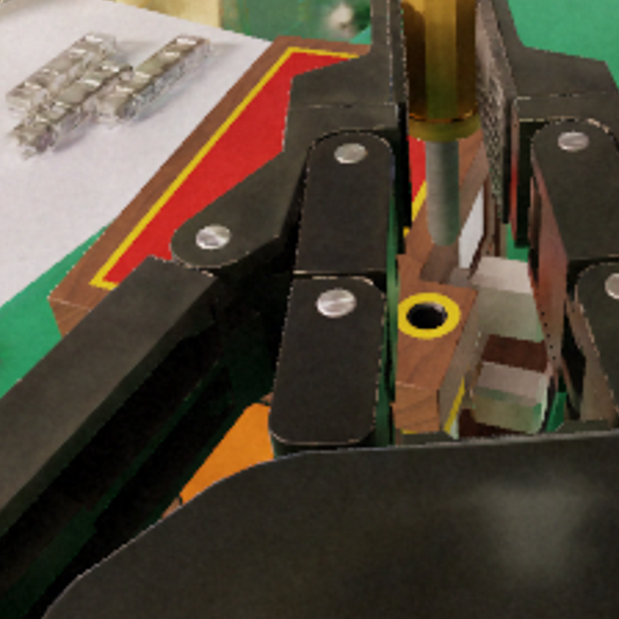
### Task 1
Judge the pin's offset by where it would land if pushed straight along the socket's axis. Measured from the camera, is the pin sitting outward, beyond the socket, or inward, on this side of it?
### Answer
Inward

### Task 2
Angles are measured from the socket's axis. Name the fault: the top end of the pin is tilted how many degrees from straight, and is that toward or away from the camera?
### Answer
7 degrees away from the camera

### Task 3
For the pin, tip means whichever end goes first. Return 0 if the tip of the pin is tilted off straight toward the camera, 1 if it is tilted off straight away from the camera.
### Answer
0

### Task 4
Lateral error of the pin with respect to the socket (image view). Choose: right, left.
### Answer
Right

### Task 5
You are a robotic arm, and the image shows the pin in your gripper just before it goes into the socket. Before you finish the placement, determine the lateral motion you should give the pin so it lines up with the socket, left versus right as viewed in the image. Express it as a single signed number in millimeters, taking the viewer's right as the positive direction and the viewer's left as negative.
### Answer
-4.0 mm
